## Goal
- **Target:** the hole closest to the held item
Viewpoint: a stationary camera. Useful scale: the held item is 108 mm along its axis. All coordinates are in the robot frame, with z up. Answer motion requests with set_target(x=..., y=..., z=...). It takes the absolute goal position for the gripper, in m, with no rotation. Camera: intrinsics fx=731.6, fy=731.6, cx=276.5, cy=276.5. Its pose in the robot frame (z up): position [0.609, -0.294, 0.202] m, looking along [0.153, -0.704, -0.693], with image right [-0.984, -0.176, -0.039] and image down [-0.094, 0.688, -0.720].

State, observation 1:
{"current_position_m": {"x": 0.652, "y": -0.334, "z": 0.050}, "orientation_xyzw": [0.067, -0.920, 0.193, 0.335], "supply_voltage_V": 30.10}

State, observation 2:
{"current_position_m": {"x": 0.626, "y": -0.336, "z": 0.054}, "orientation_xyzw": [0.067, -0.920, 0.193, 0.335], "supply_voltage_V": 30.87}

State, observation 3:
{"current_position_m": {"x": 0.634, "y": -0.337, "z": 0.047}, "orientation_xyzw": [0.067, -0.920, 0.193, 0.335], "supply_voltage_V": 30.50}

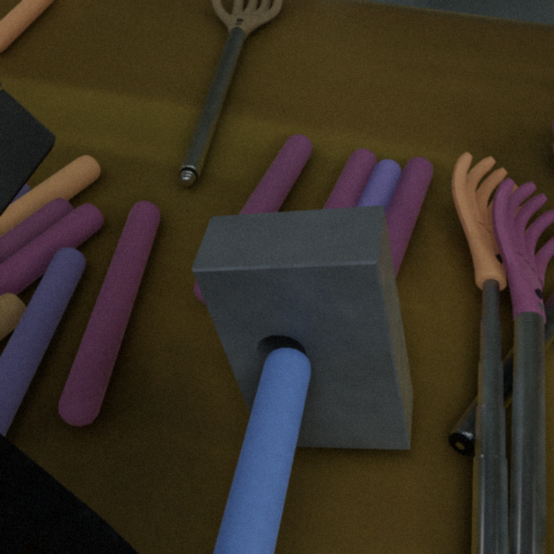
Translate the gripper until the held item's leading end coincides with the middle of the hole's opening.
set_target(x=0.637, y=-0.340, z=0.047)
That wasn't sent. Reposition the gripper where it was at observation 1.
set_target(x=0.652, y=-0.334, z=0.050)
